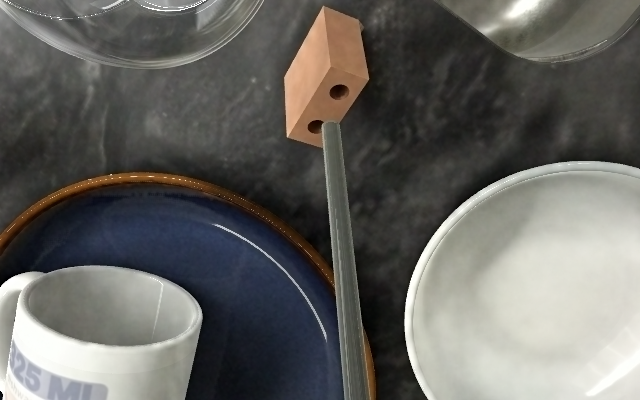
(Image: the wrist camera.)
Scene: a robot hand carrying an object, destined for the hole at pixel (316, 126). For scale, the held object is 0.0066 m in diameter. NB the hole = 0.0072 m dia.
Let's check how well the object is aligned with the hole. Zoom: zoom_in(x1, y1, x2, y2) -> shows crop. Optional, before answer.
zoom_in(250, 40, 380, 170)
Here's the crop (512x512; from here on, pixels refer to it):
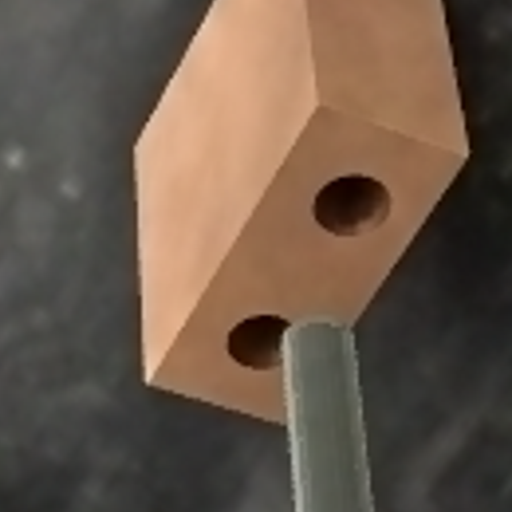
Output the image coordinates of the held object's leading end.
[317, 341]
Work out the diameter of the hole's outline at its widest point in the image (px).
74
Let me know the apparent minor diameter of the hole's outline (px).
54
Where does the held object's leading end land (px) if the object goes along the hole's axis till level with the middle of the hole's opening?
[310, 277]
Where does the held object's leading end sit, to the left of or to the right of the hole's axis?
right
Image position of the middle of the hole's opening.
[263, 342]
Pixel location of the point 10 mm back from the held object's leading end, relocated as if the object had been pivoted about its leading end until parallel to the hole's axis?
[326, 419]
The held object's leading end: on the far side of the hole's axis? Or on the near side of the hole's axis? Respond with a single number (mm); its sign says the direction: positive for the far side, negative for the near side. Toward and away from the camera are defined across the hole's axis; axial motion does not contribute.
-7.8
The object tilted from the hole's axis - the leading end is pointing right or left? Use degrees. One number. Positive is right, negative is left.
0
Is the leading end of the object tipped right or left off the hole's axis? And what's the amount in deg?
0 deg
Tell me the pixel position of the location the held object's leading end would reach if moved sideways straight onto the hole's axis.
[269, 406]
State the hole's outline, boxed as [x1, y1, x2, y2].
[226, 315, 300, 369]
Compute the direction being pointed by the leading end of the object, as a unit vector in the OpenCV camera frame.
[-0.06, -0.78, 0.63]
